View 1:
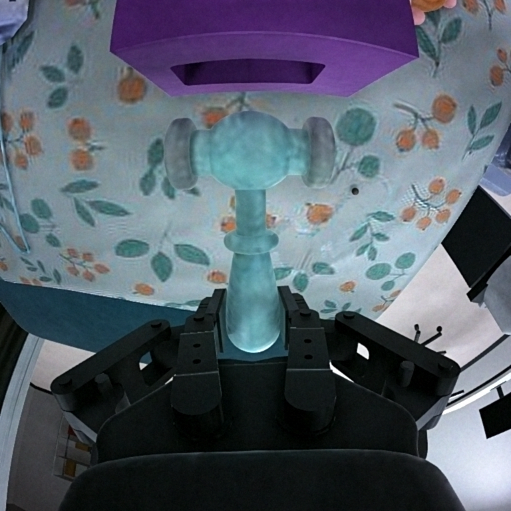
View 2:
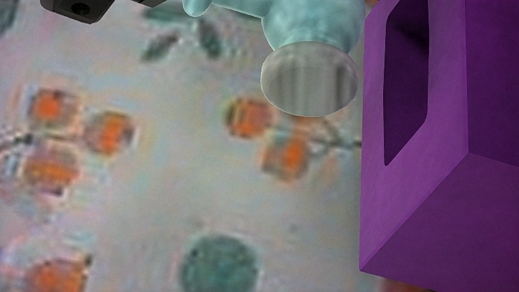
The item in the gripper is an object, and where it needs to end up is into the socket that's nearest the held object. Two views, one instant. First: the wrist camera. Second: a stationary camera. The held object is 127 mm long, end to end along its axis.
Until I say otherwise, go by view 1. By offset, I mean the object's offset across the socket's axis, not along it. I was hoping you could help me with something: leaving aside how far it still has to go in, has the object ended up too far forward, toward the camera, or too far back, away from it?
forward
